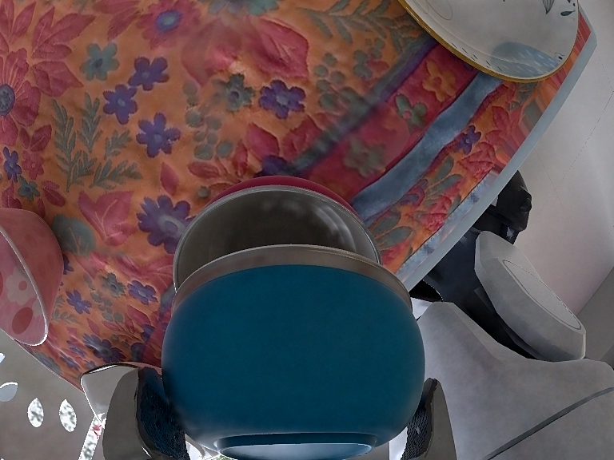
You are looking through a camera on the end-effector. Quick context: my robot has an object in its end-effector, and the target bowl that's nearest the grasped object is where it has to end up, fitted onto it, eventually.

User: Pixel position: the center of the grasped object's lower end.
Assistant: (292, 335)

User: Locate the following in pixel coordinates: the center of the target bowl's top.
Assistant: (277, 293)

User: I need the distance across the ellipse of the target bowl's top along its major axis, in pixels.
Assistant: 212

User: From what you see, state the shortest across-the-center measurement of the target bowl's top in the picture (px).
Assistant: 178

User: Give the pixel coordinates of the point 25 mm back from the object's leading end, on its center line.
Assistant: (293, 379)

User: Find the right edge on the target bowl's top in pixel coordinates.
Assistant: (383, 292)

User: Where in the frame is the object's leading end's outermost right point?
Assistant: (405, 330)

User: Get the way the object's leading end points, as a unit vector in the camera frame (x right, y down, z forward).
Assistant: [-0.05, -0.60, 0.80]

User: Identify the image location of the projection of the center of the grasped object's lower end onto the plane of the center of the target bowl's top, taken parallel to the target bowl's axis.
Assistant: (291, 306)

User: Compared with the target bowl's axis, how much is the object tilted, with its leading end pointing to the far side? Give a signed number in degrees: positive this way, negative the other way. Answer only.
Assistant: -14

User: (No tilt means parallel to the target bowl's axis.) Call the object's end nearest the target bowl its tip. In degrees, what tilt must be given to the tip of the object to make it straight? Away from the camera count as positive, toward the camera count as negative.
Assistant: +14°

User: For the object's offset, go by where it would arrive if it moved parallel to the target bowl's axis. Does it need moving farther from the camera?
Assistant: No.

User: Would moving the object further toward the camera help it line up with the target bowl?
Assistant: Yes
